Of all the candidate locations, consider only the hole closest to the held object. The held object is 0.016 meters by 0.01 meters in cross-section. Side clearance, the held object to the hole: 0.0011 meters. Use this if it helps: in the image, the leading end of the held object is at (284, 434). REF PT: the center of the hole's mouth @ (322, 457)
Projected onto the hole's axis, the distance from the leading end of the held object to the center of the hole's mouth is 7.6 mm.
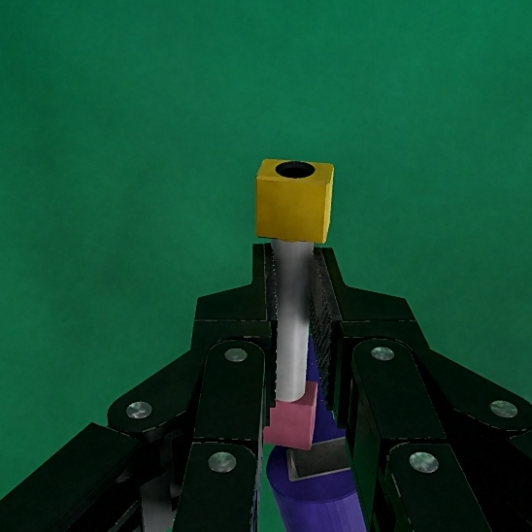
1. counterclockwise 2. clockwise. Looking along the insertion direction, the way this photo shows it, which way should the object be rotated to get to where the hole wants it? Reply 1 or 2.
1

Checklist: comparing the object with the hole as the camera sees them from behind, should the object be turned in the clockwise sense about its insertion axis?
No

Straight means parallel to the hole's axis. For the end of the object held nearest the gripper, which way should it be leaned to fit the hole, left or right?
left

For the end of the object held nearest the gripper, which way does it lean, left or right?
right

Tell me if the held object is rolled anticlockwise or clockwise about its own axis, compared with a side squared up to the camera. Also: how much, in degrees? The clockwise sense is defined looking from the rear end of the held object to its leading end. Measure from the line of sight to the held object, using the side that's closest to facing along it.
Clockwise, 7°

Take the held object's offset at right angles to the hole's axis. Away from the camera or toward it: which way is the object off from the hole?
away

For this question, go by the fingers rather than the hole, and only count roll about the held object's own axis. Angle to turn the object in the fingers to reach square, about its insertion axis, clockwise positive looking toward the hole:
-12°

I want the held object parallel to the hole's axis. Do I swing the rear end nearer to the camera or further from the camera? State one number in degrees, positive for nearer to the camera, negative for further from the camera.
-10

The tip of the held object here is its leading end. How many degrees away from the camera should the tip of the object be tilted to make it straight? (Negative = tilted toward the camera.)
-10°

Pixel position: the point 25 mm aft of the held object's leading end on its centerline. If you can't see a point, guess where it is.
(287, 369)

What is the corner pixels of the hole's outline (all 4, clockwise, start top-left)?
(290, 450), (350, 437), (357, 465), (293, 479)

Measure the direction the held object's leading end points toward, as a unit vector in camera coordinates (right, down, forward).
[0.02, 0.82, 0.57]

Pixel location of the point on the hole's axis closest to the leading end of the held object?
(316, 437)

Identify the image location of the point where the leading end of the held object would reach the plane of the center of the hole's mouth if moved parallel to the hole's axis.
(291, 454)
